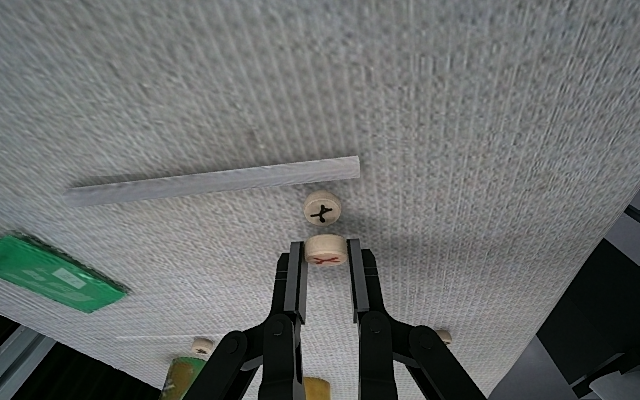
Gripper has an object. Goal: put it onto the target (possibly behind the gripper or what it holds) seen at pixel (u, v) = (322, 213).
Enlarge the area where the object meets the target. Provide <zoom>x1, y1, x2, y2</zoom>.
<zoom>270, 180, 370, 280</zoom>
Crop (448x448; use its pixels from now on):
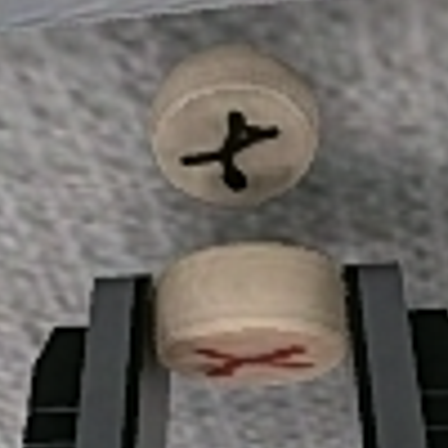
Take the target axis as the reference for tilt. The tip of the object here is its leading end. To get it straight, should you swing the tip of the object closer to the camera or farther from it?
farther
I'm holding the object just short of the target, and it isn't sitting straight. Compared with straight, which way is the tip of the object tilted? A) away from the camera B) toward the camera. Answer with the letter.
B
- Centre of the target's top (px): (233, 151)
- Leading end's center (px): (250, 275)
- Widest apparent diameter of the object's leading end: 185 px
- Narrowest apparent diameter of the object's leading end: 71 px
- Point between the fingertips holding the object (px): (252, 354)
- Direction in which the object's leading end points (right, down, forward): [-0.02, -0.85, 0.53]
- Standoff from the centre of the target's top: 23.9 mm
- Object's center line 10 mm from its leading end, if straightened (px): (250, 337)
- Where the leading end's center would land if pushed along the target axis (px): (248, 152)
